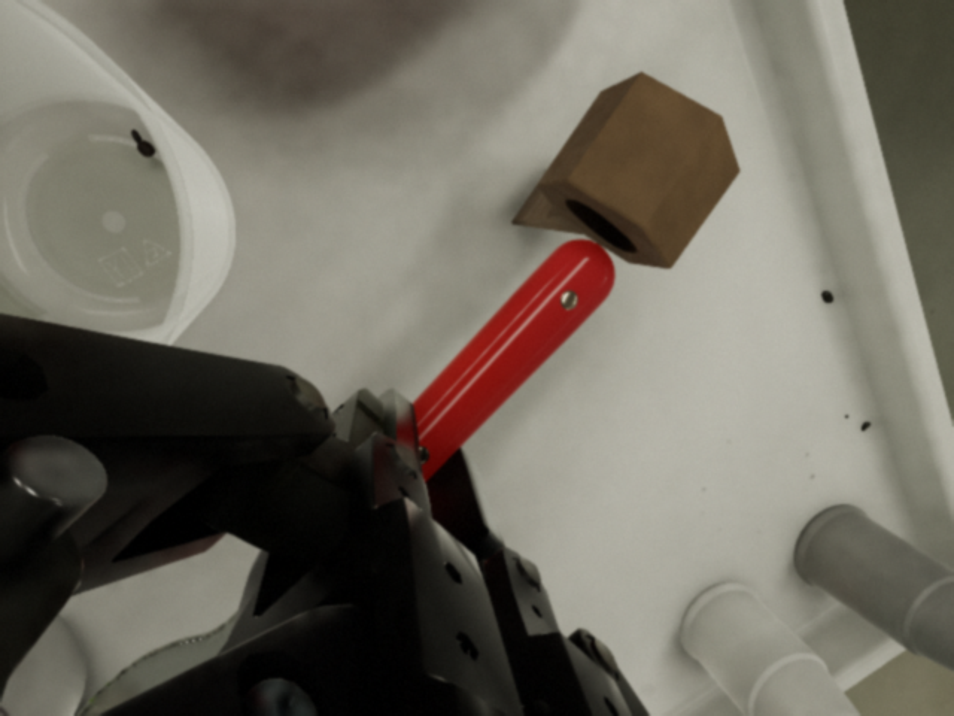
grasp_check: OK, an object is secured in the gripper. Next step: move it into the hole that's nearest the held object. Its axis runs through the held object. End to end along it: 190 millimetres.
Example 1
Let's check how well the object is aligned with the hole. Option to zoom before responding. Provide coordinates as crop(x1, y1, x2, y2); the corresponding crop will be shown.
crop(420, 120, 760, 460)
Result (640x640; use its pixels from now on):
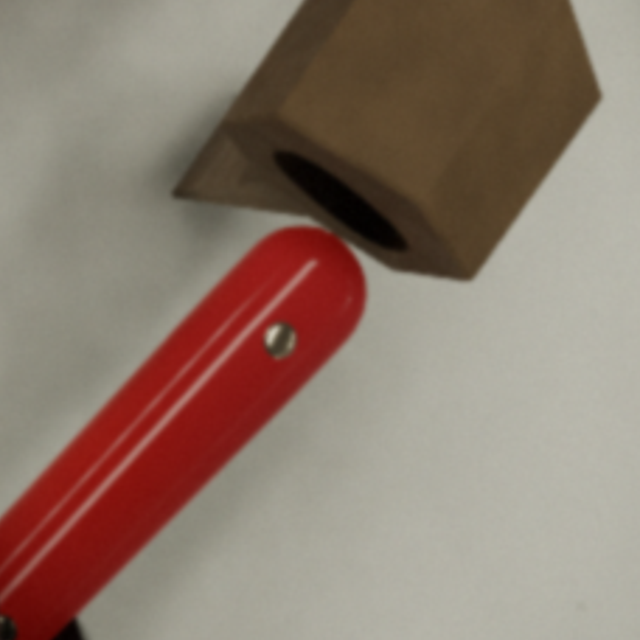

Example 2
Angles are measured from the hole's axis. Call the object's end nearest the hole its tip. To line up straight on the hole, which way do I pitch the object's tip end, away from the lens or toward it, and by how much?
Toward the lens, 11°

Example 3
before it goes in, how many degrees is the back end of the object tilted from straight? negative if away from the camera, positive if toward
+11°

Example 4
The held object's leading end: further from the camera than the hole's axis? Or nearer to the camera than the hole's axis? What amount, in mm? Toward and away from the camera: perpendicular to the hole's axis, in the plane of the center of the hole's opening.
4.9 mm further

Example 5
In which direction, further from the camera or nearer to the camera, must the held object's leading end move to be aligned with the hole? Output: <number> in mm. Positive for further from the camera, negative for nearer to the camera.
-4.9

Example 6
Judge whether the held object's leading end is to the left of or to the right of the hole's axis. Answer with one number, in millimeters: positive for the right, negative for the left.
3.8

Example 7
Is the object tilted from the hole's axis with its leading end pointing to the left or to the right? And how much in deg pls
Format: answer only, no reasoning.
9° right

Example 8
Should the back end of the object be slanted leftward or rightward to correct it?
It should be slanted rightward.
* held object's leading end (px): (344, 248)
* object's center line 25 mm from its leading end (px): (214, 383)
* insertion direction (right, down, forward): [0.57, -0.82, -0.06]
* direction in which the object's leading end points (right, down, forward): [0.69, -0.71, 0.12]
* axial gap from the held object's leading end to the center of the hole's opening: 3.3 mm
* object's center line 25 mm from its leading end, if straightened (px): (234, 406)
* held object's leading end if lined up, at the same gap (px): (325, 224)
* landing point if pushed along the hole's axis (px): (359, 227)
